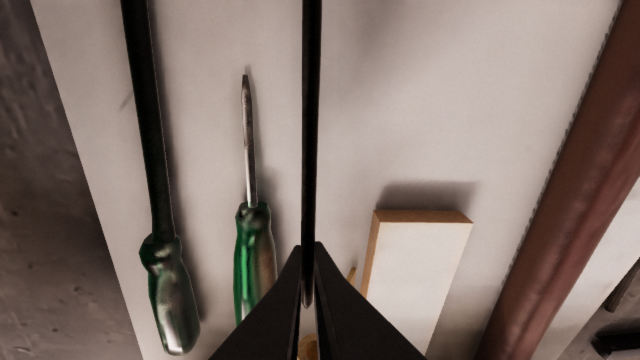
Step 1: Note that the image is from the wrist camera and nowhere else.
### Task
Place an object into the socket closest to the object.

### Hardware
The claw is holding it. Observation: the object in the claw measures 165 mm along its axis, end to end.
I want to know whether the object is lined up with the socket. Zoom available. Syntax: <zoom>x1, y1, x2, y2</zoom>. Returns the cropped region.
<zoom>250, 210, 400, 360</zoom>
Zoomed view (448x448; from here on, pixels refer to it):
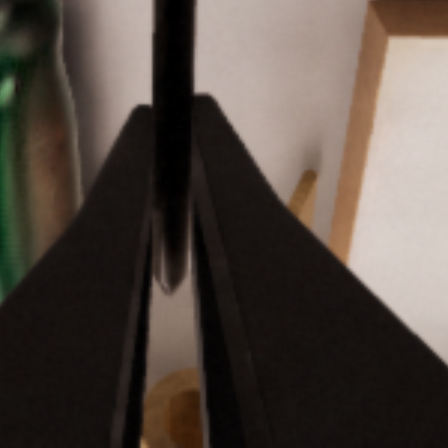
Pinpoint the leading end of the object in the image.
[170, 292]
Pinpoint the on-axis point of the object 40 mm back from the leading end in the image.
[173, 82]
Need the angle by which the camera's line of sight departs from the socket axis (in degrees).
32°
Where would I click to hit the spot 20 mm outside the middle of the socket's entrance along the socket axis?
[194, 338]
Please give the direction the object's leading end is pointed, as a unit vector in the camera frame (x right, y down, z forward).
[-0.03, 0.96, 0.29]
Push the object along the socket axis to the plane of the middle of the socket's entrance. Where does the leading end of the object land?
[168, 378]
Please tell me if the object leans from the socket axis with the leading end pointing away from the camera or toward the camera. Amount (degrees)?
Toward, 6°
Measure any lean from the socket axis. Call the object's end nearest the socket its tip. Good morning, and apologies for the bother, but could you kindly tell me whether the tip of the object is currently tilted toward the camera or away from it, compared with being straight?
Toward
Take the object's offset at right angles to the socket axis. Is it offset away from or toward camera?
Away
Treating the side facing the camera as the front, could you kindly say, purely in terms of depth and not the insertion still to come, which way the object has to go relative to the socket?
Toward the front
